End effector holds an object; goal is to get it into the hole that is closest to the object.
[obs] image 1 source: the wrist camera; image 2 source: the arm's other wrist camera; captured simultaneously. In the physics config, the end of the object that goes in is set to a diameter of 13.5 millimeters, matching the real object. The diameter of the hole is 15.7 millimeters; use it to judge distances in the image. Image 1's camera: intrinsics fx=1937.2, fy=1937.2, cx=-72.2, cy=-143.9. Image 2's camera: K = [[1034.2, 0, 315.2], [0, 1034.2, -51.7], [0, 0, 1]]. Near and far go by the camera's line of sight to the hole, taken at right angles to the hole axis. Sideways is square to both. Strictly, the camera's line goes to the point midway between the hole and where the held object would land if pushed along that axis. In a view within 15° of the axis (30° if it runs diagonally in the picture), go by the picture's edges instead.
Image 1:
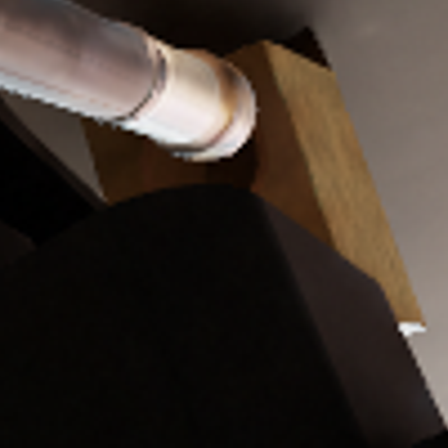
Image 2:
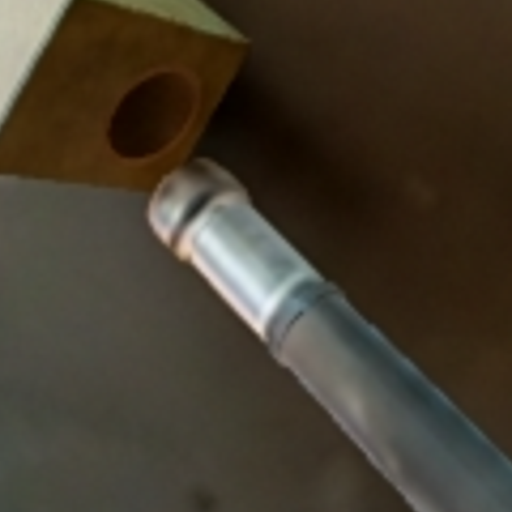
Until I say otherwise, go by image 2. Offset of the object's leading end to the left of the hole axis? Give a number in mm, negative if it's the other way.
+4.9

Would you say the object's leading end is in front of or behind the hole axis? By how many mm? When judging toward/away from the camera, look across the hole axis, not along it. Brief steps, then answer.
Image 2: leading end at [180, 191], hole at [152, 115]
Image 1: leading end at [212, 111], hole at [203, 161]
Let g be the gap along the axis, d the offset away from image 2's camera, and s the offset to the right in image 2
s ≈ -4.9 mm
In image 2 it looks 11.1 mm out along the axis: 0.76 g + 0.65 d + 0.01 s = 11.1
In image 1 it looks -6.6 mm across the axis (down is positive): -0.98 d + 0.21 s = -6.6
Solving: g = 9.8 mm, d = 5.7 mm
Answer: Behind, 5.7 mm
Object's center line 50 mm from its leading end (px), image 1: [39, 44]
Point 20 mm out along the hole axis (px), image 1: [142, 143]
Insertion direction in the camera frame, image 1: [0.50, 0.25, 0.83]
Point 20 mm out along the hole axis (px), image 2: [228, 190]
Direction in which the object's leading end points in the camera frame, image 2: [-0.64, -0.44, 0.63]
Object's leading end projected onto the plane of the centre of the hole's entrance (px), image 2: [146, 155]
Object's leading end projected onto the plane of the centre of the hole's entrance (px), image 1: [240, 121]
